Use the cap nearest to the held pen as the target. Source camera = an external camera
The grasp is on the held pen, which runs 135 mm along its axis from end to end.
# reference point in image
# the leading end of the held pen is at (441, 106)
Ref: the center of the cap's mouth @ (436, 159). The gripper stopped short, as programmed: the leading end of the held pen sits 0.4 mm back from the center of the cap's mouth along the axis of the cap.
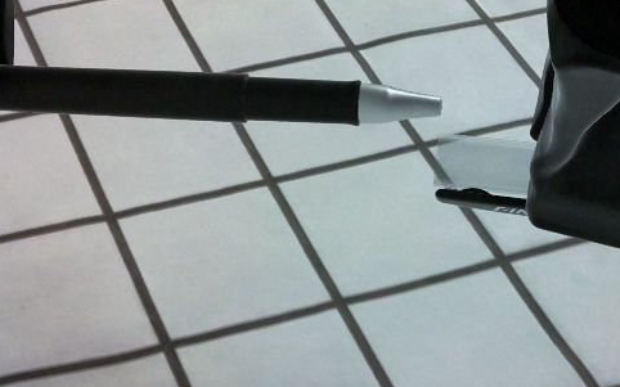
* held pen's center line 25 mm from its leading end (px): (308, 101)
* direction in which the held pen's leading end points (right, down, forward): [1.00, 0.05, -0.08]
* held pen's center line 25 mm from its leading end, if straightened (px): (309, 94)
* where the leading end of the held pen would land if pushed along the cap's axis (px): (444, 106)
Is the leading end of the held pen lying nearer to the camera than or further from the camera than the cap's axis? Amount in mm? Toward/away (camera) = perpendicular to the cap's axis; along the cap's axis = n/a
Hard to tell from this view: somewhere between 5.0 mm further and 23.0 mm further. A closer look or another angle would help.
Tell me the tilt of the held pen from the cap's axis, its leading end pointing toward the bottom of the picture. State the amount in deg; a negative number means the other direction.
-3
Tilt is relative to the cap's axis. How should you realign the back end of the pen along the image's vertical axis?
Tilt it up
